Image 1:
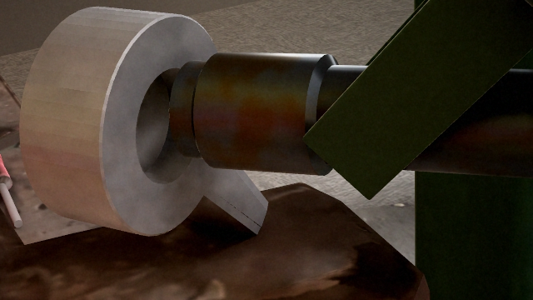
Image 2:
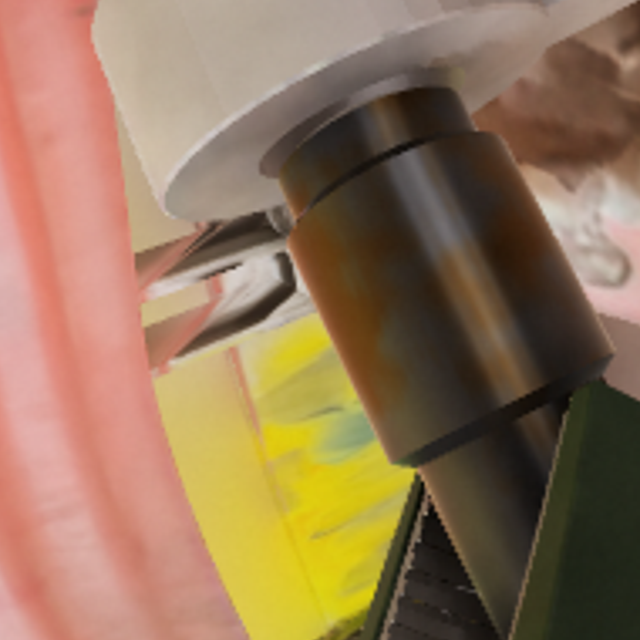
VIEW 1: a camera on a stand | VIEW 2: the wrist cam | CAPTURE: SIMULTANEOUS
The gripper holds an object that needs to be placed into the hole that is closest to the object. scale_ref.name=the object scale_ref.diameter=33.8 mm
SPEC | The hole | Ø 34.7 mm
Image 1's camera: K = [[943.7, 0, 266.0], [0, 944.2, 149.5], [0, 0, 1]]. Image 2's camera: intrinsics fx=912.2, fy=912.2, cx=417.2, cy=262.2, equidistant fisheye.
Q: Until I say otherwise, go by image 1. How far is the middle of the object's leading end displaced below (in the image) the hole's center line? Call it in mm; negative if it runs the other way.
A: -5.9

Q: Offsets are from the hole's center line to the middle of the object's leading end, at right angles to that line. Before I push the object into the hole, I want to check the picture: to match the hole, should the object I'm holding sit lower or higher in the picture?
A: lower

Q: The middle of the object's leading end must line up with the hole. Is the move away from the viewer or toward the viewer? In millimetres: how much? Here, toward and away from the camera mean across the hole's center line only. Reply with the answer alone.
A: Toward, 2.9 mm

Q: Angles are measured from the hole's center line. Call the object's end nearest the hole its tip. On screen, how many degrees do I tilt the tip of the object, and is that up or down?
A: 5.5°, up

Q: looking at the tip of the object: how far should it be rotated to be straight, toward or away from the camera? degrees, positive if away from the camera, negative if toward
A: +4.1°

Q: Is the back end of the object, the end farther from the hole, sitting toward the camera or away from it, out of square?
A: Away from it

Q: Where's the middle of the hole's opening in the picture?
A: (170, 126)

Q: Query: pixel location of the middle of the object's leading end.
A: (186, 109)

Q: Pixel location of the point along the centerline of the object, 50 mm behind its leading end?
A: (347, 116)

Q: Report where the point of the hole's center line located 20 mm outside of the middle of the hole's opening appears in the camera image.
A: (228, 136)

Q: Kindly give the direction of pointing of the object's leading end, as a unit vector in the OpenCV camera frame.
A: [-0.92, -0.06, 0.39]

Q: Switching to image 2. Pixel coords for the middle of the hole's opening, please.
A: (363, 124)

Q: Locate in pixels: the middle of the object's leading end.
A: (365, 132)

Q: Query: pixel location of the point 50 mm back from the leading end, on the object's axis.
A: (524, 449)

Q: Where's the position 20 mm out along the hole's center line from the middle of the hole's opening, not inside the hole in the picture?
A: (420, 242)

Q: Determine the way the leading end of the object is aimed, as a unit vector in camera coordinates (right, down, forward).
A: [-0.44, -0.88, 0.21]

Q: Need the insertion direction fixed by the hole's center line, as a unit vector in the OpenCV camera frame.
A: [-0.43, -0.90, 0.09]

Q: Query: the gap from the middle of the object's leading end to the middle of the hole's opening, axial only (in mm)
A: 2.8 mm

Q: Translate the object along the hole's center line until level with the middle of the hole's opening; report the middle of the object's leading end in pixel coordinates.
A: (356, 115)

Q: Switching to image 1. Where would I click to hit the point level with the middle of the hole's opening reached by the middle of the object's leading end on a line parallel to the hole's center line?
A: (178, 107)
